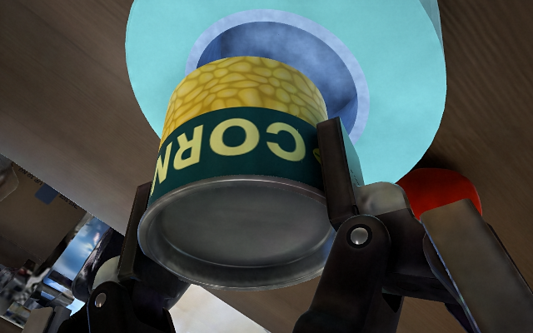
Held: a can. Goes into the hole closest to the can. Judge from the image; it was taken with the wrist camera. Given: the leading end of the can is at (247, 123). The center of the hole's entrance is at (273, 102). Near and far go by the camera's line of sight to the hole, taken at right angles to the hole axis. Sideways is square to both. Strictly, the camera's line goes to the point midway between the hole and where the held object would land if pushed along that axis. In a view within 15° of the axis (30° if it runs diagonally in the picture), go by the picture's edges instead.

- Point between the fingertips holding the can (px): (243, 157)
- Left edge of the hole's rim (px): (196, 66)
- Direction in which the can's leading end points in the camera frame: [-0.03, -0.75, 0.66]
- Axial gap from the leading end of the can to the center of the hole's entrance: 10 mm
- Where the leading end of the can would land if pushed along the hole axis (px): (254, 109)
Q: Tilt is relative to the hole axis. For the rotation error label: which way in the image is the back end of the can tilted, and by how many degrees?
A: Right, 17°
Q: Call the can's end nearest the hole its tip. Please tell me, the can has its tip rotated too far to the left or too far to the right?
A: Too far to the left.
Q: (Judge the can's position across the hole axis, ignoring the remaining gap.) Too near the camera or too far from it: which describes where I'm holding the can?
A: Too far from it.
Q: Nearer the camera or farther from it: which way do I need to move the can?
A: Nearer the camera.
